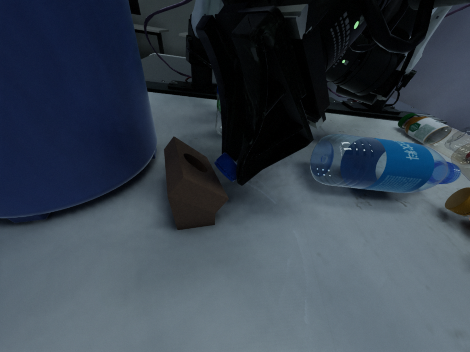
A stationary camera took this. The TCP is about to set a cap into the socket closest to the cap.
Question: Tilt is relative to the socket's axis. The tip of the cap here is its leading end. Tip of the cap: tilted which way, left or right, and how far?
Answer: 5° to the left
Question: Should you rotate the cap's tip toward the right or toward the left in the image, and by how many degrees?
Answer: Toward the right, 5°
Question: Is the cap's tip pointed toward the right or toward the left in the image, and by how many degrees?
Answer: Toward the left, 5°
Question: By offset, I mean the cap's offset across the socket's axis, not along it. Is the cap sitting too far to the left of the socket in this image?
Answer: No
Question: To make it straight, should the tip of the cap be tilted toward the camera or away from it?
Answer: The tip should be tilted 4° away from the camera.
